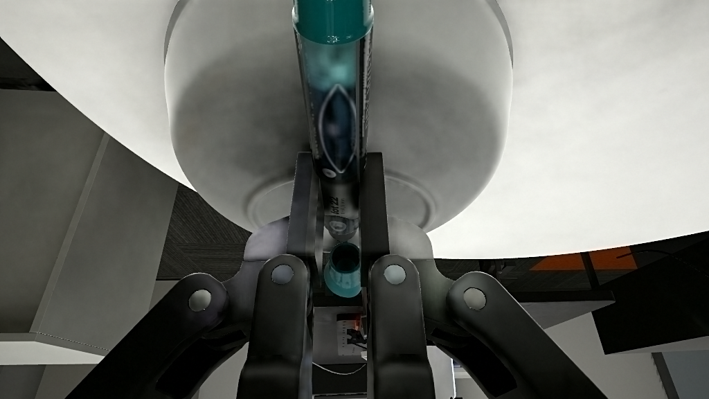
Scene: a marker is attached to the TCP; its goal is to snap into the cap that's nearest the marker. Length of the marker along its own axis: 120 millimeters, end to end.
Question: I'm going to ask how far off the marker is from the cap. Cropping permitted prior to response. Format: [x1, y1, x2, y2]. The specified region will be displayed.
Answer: [280, 200, 380, 300]
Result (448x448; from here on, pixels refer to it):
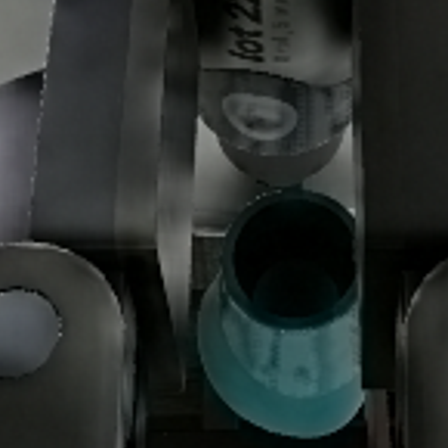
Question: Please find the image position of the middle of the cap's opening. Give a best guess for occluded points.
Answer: (295, 257)
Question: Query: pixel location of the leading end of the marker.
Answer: (290, 178)
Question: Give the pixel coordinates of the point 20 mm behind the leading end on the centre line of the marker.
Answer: (287, 91)
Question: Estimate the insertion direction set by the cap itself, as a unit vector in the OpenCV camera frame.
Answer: [-0.02, 0.49, 0.87]
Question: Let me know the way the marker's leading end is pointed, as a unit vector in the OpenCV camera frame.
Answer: [-0.01, 0.48, 0.88]
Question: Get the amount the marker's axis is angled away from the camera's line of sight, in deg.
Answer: 23
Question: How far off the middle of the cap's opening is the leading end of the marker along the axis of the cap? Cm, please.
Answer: 1.71 cm
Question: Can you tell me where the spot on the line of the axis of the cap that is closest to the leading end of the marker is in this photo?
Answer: (294, 196)
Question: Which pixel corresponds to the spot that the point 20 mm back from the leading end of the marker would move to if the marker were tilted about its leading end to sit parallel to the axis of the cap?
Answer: (289, 90)
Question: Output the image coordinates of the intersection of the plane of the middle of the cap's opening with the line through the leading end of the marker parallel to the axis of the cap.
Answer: (291, 240)
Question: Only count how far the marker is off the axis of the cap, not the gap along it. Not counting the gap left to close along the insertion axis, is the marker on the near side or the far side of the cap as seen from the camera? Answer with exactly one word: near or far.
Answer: far
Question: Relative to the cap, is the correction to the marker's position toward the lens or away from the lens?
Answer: Toward the lens
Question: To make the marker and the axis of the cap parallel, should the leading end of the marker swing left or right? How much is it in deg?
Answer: 0°
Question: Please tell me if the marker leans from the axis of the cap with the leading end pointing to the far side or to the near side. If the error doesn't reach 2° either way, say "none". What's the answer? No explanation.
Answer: none
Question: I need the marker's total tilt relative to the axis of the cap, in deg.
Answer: 1
